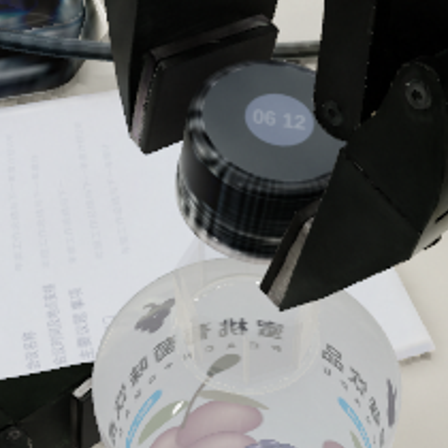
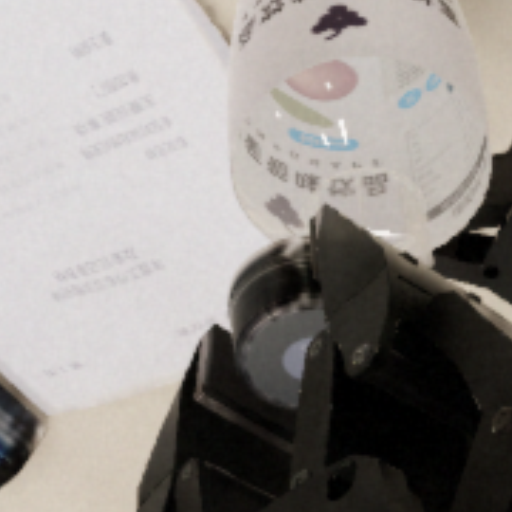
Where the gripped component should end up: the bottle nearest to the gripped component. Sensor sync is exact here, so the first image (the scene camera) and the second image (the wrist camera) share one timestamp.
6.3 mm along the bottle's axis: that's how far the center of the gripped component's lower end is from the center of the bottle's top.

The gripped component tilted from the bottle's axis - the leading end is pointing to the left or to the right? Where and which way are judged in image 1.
Left
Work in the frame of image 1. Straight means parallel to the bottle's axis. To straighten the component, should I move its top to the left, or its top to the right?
Top to the left
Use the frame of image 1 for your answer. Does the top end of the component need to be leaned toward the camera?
No
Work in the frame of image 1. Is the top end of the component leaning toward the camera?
Yes
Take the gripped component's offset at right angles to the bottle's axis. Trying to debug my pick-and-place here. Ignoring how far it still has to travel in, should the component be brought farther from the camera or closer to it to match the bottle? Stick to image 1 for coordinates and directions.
Closer
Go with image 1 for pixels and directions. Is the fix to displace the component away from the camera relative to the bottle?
No
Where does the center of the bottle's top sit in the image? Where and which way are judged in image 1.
(247, 276)
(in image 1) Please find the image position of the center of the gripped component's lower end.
(262, 193)
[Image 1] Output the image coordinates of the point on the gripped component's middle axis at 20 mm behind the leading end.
(279, 120)
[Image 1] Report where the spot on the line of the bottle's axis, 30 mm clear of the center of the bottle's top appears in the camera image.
(249, 156)
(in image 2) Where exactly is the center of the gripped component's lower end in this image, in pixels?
(304, 295)
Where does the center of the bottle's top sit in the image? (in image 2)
(372, 273)
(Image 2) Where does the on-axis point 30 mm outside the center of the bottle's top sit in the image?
(382, 380)
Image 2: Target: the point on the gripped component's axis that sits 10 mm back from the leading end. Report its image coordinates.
(308, 326)
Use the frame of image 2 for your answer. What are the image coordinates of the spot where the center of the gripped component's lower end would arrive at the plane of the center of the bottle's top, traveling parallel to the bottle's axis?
(304, 275)
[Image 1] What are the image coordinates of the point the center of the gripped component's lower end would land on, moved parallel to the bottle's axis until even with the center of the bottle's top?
(261, 215)
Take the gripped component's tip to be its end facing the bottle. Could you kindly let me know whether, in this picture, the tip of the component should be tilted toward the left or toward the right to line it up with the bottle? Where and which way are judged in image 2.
The tip should be tilted toward the right.
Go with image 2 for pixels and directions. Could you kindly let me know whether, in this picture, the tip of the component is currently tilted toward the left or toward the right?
The tip is tilted toward the left.
